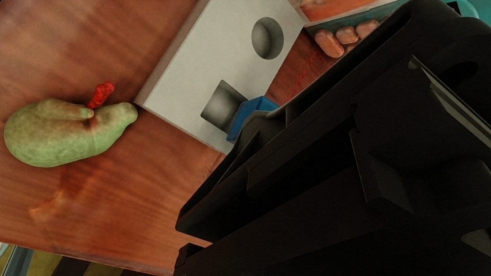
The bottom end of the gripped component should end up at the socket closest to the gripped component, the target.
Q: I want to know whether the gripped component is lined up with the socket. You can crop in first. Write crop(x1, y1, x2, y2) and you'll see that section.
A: crop(140, 40, 300, 200)
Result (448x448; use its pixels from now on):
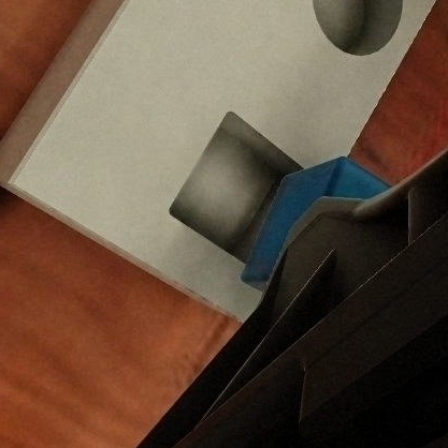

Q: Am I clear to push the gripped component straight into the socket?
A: No. Swing the gripped component's back end 11° toward the bottom of the picture and 7° further from the camera, pivoting on its leading end. Turn it 4° clockwise, as seen from its back end. Shift the gripped component 11.9 mm toward the top of the picture and 15.9 mm nearer to the camera. Then slide it straight in.

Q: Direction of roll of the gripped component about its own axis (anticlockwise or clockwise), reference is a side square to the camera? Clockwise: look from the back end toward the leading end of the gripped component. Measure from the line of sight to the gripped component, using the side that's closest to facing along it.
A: Clockwise

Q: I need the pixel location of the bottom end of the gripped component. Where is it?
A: (308, 252)

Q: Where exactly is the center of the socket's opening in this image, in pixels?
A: (243, 193)

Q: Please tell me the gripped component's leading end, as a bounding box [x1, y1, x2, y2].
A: [236, 174, 373, 329]

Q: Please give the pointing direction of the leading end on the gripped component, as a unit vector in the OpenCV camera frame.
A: [-0.45, 0.03, 0.89]

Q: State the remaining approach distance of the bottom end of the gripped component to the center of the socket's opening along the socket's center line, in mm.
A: 12.9 mm

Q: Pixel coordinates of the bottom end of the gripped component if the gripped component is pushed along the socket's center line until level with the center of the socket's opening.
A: (283, 246)
